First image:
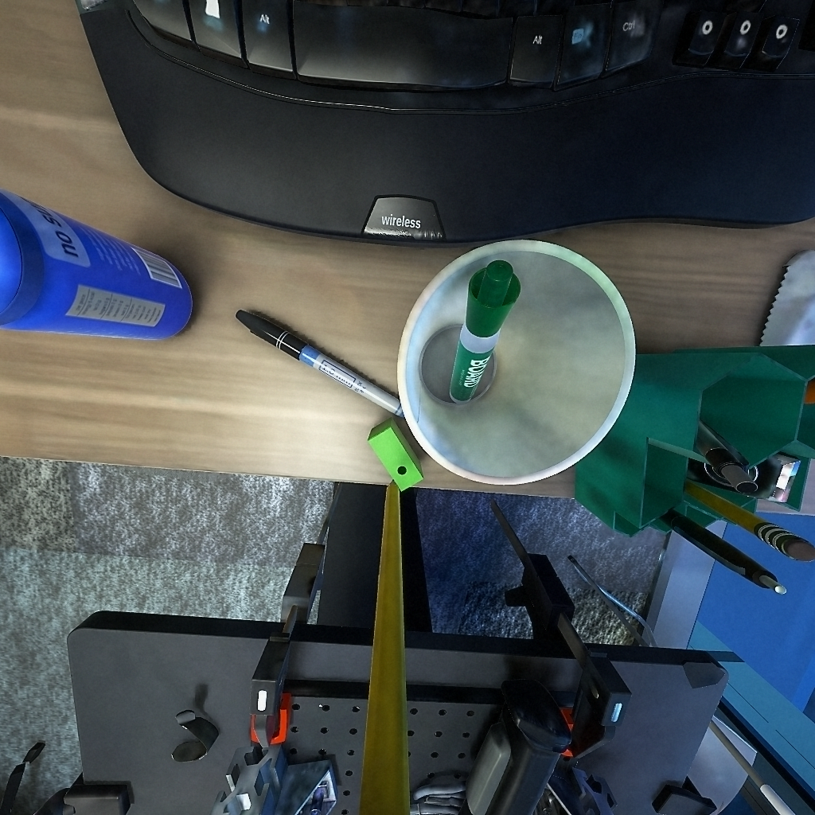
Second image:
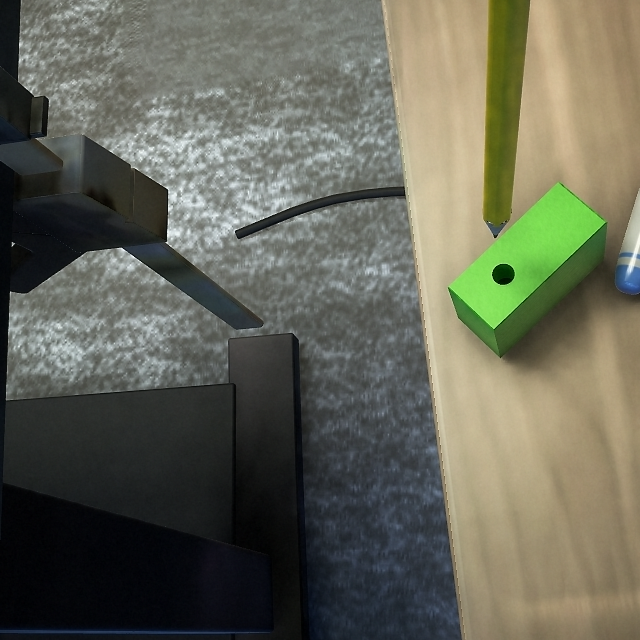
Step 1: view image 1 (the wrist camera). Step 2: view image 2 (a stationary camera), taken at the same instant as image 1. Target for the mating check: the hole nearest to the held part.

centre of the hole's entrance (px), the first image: (402, 470)
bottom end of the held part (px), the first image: (393, 479)
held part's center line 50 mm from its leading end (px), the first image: (392, 518)
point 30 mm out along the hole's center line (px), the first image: (402, 491)
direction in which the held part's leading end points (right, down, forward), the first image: [-0.04, -0.09, 0.99]
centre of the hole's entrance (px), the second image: (503, 274)
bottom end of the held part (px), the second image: (495, 237)
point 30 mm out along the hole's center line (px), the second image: (496, 235)
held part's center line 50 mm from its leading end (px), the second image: (500, 152)
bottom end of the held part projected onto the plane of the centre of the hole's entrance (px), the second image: (498, 255)
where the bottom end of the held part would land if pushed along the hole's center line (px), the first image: (393, 470)

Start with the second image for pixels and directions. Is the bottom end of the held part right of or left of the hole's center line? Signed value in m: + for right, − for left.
-0.0004

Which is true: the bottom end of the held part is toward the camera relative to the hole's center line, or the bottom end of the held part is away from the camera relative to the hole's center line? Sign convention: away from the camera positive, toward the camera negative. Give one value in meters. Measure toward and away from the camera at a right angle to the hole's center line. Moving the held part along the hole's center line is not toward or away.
0.0058

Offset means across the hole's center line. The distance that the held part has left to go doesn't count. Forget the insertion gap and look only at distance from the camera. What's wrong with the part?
Too far from the camera.

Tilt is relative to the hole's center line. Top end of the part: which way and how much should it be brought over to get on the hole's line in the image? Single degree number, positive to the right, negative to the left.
-5.1°

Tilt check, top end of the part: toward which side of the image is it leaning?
Right

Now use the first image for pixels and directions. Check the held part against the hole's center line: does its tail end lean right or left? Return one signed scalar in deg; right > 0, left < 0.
0.4

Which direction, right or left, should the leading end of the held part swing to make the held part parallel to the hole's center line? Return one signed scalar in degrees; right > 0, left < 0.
0.4
